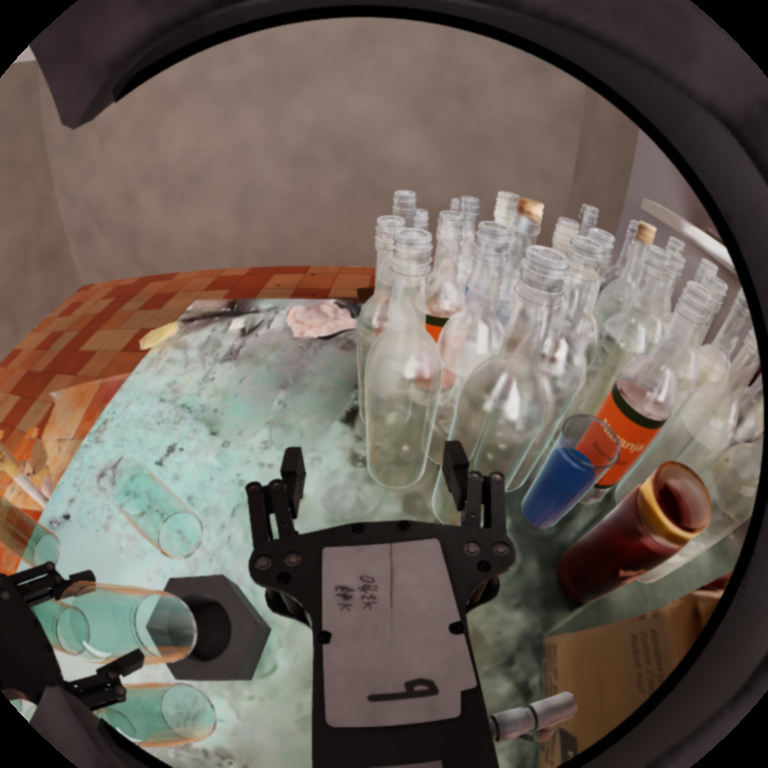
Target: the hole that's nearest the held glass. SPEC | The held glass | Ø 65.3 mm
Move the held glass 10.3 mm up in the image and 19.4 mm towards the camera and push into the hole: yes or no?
No. Tilt the held glass's rear end 9 deg up in the image and 6 deg away from the camera, pivoting on its leading end. Then make that move, and push it straight in.
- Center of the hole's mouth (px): (197, 627)
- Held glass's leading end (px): (164, 626)
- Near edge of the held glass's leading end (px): (197, 637)
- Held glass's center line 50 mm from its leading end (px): (134, 625)
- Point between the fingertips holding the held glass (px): (110, 619)
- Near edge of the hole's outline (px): (230, 636)
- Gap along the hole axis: 24.8 mm
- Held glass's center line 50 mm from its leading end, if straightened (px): (131, 613)
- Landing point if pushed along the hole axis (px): (178, 631)
